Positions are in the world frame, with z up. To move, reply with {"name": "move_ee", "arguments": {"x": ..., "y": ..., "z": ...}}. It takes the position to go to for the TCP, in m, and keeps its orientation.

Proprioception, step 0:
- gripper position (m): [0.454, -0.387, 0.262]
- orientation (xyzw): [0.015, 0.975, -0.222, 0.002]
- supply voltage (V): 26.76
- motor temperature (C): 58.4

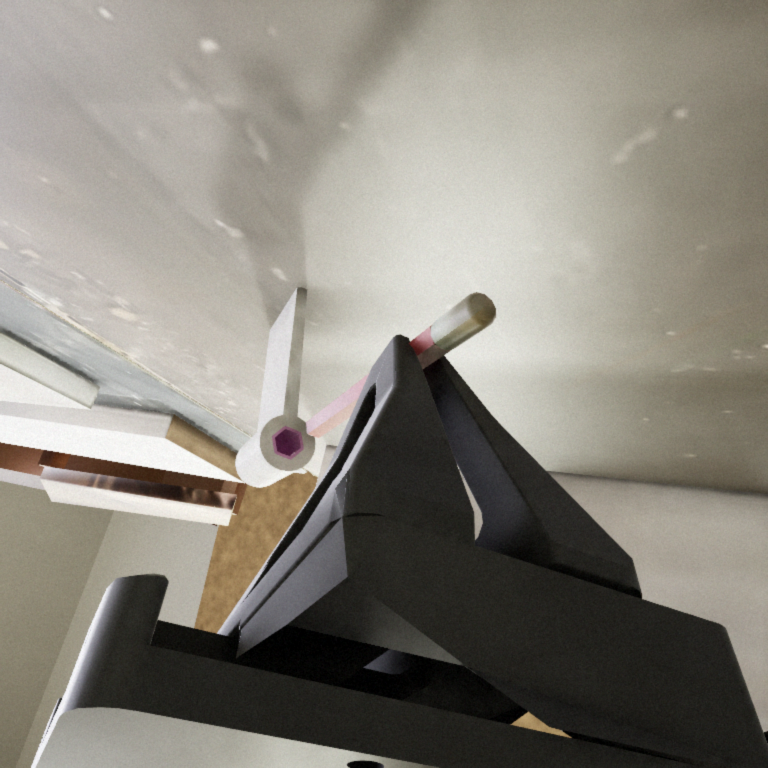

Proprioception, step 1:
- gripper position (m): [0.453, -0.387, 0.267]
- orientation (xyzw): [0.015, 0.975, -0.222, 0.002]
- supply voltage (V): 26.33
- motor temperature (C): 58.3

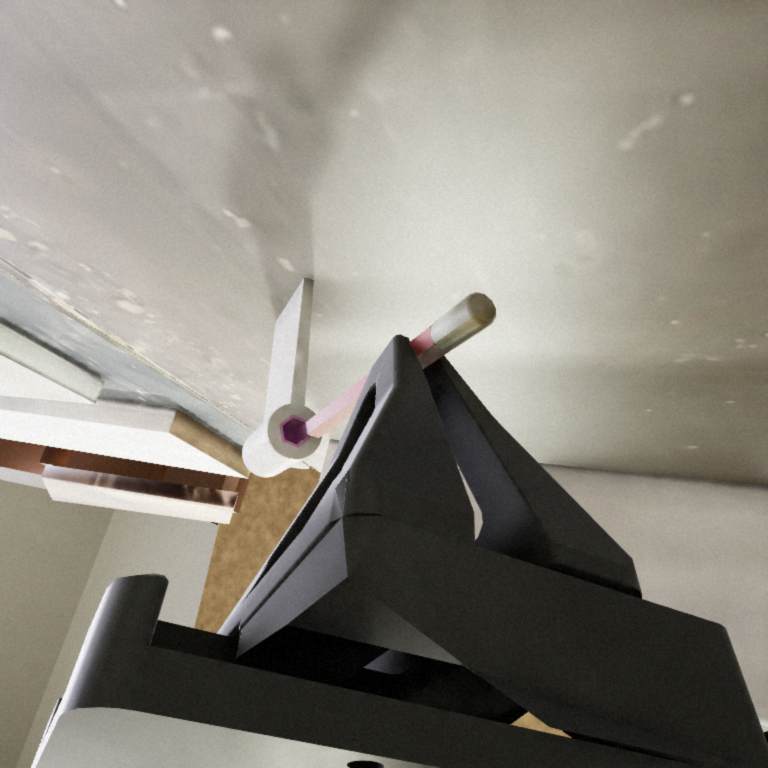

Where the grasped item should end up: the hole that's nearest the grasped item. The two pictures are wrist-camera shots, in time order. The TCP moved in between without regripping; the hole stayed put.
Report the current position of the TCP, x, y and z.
[0.453, -0.387, 0.267]
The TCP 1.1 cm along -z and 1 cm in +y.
{"name": "move_ee", "arguments": {"x": 0.453, "y": -0.377, "z": 0.256}}
